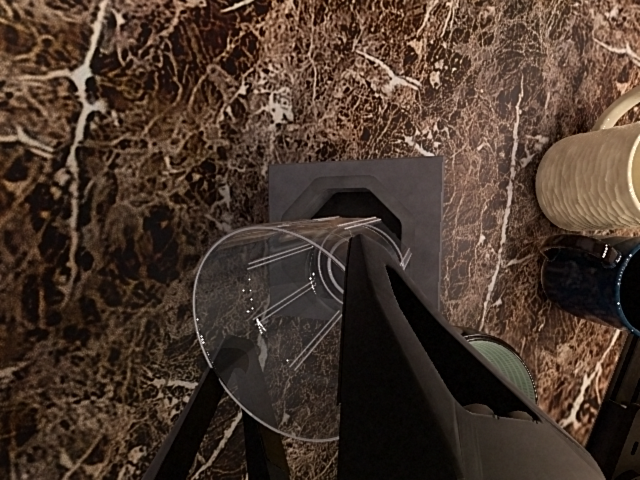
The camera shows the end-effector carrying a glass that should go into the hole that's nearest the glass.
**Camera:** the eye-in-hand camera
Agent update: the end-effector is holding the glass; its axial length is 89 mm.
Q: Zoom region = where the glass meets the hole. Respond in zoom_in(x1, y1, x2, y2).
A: zoom_in(260, 160, 550, 450)
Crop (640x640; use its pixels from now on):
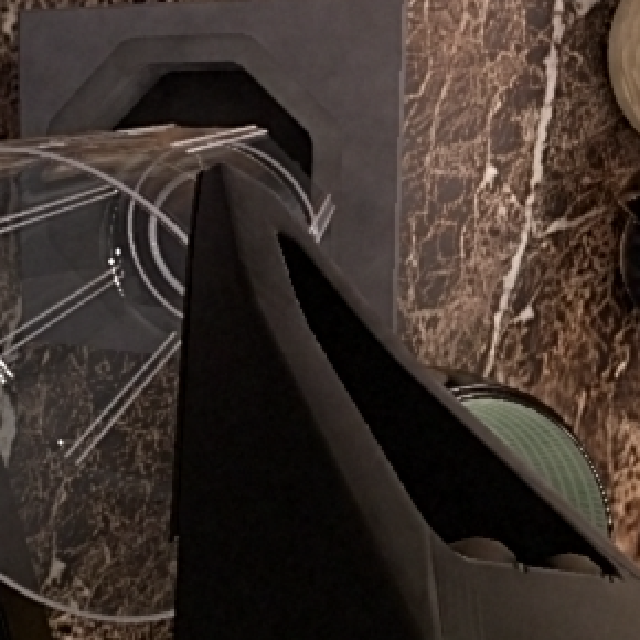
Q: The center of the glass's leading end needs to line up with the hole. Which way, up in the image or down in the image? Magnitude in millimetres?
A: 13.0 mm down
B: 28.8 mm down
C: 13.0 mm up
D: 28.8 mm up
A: C
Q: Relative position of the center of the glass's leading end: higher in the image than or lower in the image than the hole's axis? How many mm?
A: Lower, 13.0 mm
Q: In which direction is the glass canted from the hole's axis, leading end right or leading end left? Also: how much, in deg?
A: Right, 9°
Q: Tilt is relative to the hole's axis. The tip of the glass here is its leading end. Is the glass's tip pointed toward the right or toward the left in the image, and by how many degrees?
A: Toward the right, 9°
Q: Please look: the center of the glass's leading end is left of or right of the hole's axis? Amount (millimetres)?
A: Right, 11.9 mm
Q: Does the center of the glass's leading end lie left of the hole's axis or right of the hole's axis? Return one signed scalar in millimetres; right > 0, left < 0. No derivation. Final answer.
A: +11.9
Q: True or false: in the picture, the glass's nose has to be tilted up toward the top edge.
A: False
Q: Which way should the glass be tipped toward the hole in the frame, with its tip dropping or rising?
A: dropping
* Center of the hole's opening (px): [184, 187]
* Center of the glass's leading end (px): [218, 237]
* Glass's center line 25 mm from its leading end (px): [182, 267]
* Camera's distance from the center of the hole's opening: 20.1 cm
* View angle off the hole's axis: 15°
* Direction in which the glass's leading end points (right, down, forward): [0.45, -0.21, 0.87]
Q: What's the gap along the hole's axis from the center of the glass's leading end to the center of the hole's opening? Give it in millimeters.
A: Hard to tell from nearly end-on: probably 0 to 17 mm. A side view would settle it.
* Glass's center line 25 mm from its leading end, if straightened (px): [198, 254]
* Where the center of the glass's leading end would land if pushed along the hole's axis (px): [223, 233]
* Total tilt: 12°
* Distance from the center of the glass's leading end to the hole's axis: 17.6 mm
